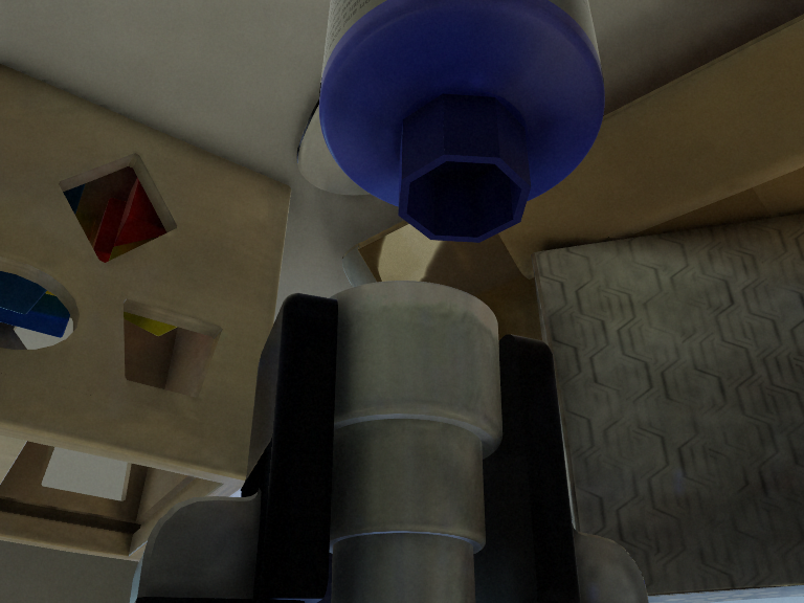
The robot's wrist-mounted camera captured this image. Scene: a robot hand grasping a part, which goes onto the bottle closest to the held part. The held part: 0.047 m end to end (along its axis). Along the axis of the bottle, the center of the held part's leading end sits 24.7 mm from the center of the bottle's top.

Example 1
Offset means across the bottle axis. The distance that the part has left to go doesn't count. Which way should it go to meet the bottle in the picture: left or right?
Right
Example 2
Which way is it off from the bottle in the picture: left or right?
Left
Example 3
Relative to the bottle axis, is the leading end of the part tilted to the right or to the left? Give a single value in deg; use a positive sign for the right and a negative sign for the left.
-1
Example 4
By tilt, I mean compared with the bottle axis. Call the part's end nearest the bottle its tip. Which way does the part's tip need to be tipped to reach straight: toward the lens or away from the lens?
Away from the lens, by 4°.
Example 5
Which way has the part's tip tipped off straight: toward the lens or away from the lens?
Toward the lens, by 4°.
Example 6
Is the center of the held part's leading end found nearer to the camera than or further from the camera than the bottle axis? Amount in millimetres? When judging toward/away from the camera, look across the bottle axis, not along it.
Nearer, 0.8 mm
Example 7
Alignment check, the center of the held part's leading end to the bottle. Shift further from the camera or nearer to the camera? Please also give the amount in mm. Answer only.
Further, 0.8 mm
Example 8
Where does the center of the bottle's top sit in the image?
x=462, y=202
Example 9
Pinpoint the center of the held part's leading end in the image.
x=402, y=327
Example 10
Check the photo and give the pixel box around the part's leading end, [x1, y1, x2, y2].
[309, 279, 497, 366]
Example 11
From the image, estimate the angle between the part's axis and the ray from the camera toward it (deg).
63°
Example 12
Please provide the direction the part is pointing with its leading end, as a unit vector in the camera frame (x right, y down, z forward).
[0.01, -0.87, 0.49]
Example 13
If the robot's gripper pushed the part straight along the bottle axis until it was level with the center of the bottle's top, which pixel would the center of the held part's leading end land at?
x=405, y=199
